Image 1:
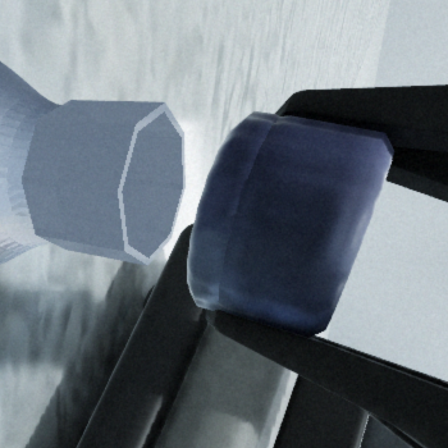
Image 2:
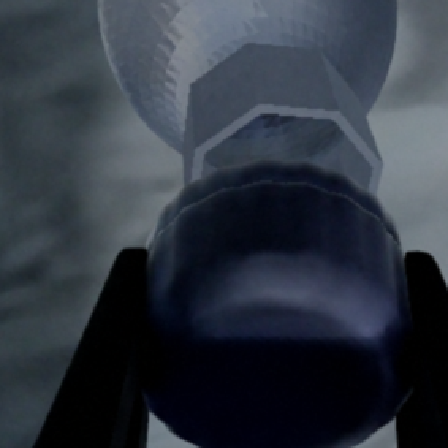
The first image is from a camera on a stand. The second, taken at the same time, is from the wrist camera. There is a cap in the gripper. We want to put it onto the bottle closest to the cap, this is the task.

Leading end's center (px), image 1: (218, 213)
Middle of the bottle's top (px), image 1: (156, 189)
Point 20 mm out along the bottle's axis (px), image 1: (260, 200)
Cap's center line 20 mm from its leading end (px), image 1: (332, 240)
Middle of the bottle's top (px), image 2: (284, 191)
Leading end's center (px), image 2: (274, 252)
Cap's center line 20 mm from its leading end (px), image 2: (276, 360)
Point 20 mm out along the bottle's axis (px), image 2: (300, 272)
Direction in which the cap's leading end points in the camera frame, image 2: [-0.02, -0.58, 0.81]
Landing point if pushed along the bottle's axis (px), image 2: (265, 203)
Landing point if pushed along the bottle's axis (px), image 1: (157, 205)
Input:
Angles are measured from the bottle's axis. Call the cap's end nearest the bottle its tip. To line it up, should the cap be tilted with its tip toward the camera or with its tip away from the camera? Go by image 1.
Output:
Tilt it 5° with its tip away from the camera.
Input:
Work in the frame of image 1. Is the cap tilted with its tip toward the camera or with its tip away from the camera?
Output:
It's tilted 5° with its tip toward the camera.
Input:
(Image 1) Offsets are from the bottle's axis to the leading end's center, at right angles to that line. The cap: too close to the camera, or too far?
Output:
Too far
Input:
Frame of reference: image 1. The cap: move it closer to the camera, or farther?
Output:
Closer
